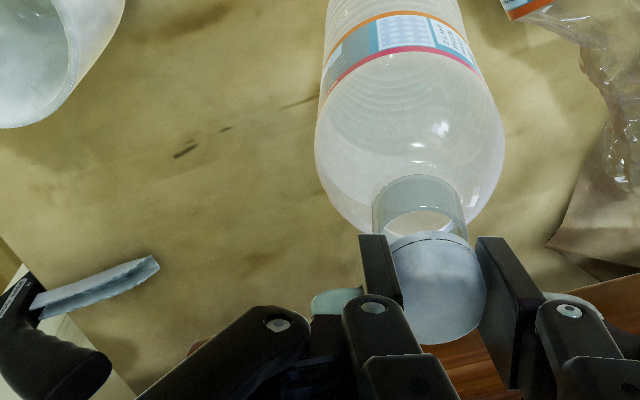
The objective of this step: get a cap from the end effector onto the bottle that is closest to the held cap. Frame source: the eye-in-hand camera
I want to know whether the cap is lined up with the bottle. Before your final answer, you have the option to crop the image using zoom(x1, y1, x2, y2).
zoom(350, 190, 520, 360)
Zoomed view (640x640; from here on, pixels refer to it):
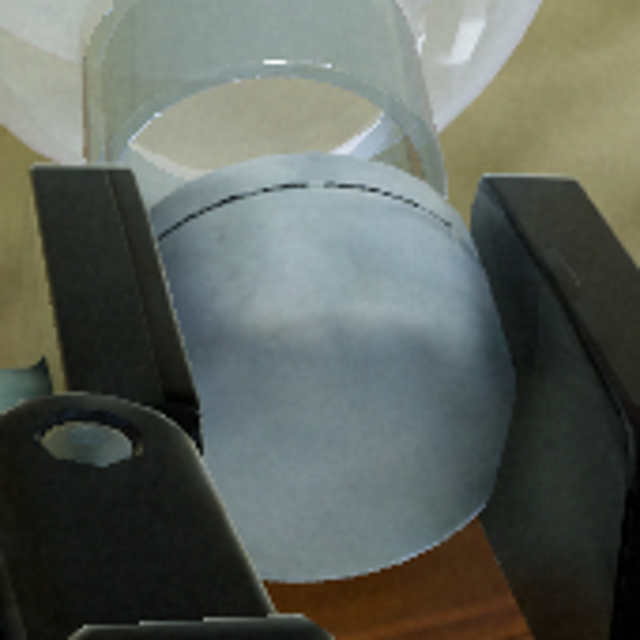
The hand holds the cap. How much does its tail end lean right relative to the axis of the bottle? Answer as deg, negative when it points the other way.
4
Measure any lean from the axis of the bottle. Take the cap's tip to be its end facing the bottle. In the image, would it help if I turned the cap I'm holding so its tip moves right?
Yes
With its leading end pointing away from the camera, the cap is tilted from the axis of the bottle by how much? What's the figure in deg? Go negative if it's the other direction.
-2
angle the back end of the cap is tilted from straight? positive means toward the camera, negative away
-2°
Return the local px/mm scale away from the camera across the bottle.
10.7
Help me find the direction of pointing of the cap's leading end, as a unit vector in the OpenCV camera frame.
[-0.03, -0.58, 0.81]
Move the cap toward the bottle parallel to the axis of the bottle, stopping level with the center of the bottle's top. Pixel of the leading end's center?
[273, 205]
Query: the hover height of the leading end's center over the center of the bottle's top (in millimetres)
10.2 mm
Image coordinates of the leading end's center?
[286, 297]
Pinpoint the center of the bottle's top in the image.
[266, 206]
